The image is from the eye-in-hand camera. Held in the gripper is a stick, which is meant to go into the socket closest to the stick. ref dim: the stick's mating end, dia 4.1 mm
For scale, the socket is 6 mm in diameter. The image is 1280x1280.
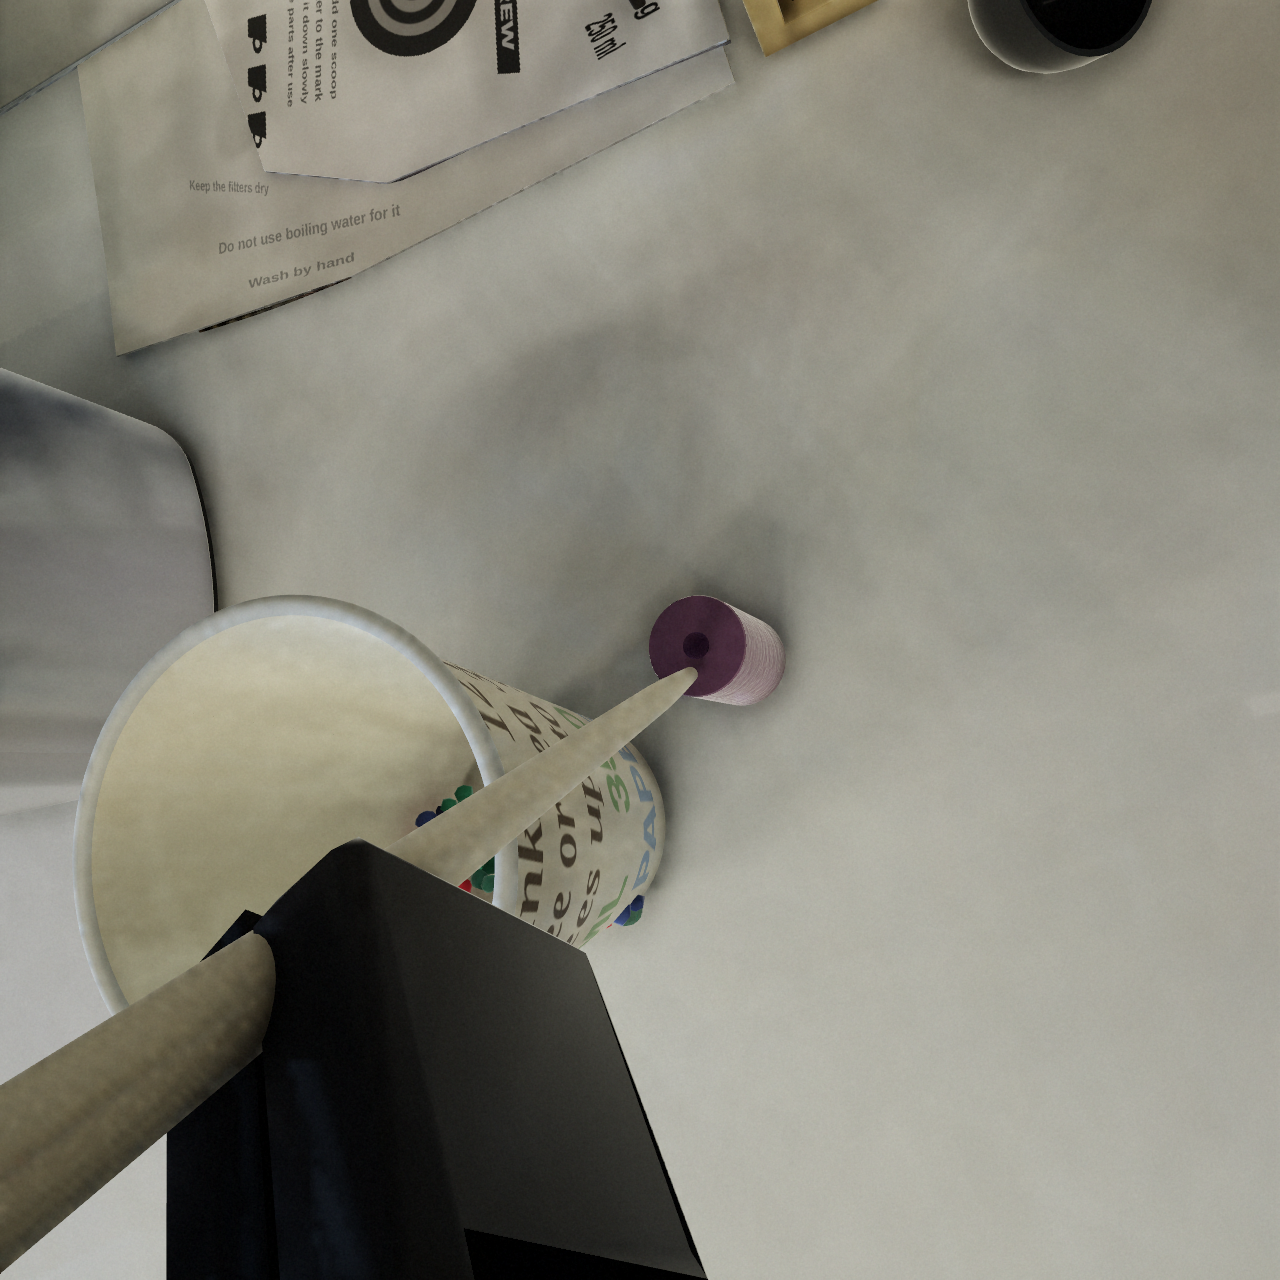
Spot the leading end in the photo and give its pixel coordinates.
(690, 674)
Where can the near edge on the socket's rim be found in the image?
(708, 649)
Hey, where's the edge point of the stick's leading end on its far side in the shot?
(682, 672)
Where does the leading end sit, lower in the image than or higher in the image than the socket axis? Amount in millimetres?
6.4 mm lower
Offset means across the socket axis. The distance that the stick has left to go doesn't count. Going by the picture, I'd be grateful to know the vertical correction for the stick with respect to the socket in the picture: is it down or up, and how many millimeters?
Up, 6.4 mm
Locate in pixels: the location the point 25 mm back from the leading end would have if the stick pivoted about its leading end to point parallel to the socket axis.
(650, 664)
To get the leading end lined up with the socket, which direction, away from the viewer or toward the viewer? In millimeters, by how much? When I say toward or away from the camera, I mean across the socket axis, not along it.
1.7 mm away
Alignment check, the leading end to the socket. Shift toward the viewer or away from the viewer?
Away
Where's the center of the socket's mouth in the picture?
(696, 645)
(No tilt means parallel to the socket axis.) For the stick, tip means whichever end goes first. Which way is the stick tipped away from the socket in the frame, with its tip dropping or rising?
rising
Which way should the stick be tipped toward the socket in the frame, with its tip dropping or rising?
dropping
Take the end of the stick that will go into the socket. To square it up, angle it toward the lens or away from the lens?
Toward the lens
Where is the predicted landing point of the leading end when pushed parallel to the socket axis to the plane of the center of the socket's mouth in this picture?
(695, 675)
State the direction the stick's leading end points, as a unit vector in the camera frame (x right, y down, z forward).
[0.17, -0.06, 0.98]
